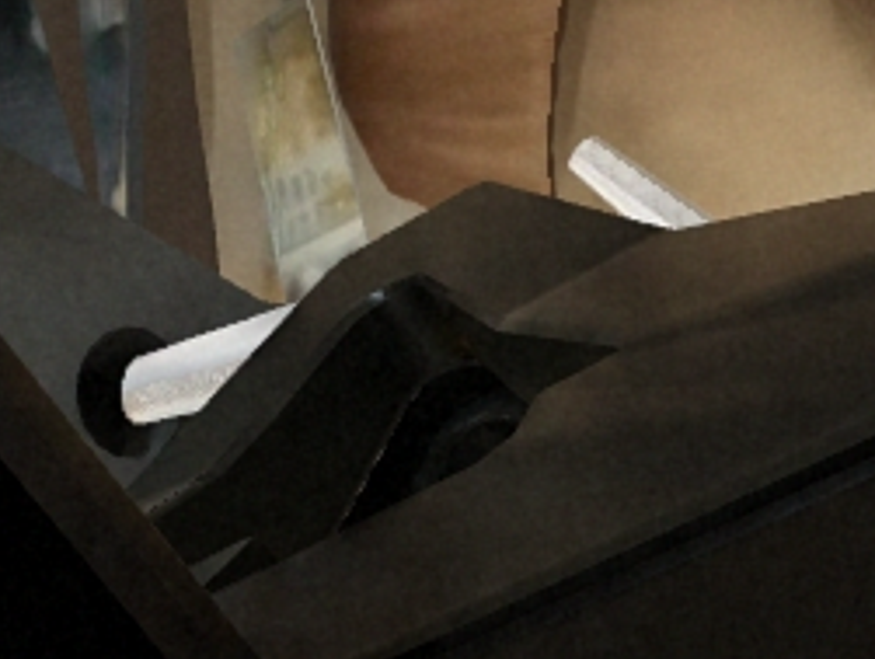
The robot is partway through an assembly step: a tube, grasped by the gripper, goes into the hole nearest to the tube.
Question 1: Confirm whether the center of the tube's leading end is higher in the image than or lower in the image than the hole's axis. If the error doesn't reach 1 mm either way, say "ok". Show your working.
Leading end at [141, 389], hole at [131, 391]
Gap along the axis ≈ 1.4 mm
Pushed straight in, it lands at [134, 394]
Its miss has a component of 2.4 px down in the image
Scale that way ≈ 10.64 px/mm
Offset = 2.4 / 10.64 = 0.2 mm
Answer: ok
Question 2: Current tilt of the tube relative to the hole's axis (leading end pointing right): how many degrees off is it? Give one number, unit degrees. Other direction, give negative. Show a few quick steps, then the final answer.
Leading end at [141, 389]
10 mm back along its center line: [217, 368]
If it were straight, that would be at [192, 355]
The difference has a component of 27.7 px right
At about 10.76 px/mm, that's 27.7 / 10.76 = 2.6 mm
Its tail end leans asin(2.6 / 10) = 15° that way, so its leading end points left
Answer: -15
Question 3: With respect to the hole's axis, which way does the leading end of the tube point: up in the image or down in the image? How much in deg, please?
Up, 3°
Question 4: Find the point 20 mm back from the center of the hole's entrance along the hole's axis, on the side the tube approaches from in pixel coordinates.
[237, 319]
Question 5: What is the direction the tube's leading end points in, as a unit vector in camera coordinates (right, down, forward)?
[-0.72, 0.28, 0.64]
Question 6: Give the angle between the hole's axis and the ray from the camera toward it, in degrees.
30°
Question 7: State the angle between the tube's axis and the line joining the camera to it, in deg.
41°
